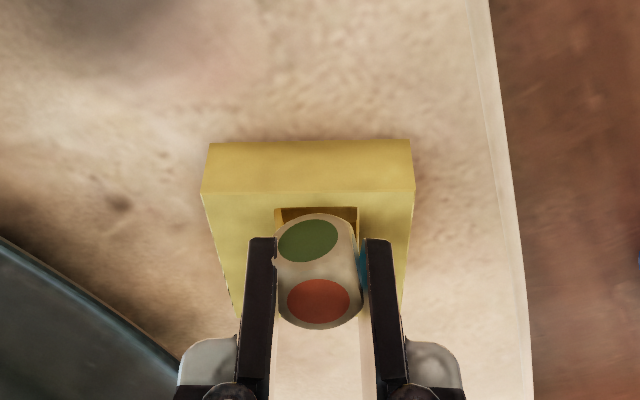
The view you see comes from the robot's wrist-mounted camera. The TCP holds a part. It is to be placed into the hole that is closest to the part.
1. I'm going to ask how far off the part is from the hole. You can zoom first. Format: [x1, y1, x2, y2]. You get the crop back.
[250, 180, 420, 350]
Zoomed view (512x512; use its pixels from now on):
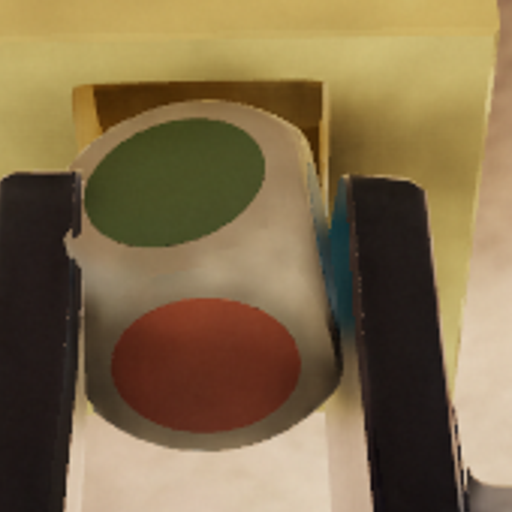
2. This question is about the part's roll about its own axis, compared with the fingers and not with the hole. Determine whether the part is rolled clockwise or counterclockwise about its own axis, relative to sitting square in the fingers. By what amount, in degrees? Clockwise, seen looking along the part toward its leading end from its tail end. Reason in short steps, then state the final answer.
Across its leading end, its midline runs from (88, 210) to (317, 168)
Square in the fingers, that would run from (84, 187) to (319, 192)
So it's rolled about 15° counterclockwise
=> 15° counterclockwise
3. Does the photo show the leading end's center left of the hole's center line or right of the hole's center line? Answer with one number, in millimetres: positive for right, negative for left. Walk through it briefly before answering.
Leading end at (201, 189), hole at (204, 162)
Gap along the axis ≈ 3.1 mm
Pushed straight in, it lands at (202, 162)
Its miss has a component of 1.6 px left
Scale that way ≈ 11.23 px/mm
Offset = 1.6 / 11.23 = 0.1 mm
=> -0.1
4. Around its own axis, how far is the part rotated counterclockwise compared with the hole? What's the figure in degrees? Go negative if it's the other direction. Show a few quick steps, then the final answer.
Across its leading end, its midline runs from (88, 210) to (317, 168)
Matched to the hole, that would run from (84, 194) to (319, 185)
So it's rolled about 11° counterclockwise
=> 11
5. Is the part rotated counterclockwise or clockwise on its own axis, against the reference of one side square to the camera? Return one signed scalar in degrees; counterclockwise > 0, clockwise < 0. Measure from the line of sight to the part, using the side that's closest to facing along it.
13
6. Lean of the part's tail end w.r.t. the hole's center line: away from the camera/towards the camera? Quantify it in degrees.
12° towards
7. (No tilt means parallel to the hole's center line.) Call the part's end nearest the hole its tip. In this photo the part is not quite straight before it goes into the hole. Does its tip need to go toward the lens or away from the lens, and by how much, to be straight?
Toward the lens, 12°
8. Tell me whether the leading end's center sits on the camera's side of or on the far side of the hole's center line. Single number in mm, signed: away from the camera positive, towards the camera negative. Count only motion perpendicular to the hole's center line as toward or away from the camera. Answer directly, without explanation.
-0.1
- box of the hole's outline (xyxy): [67, 78, 330, 237]
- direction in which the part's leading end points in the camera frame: [-0.01, -0.59, 0.81]
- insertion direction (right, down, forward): [0.01, -0.75, 0.66]
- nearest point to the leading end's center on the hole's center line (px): (203, 190)
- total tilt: 12°
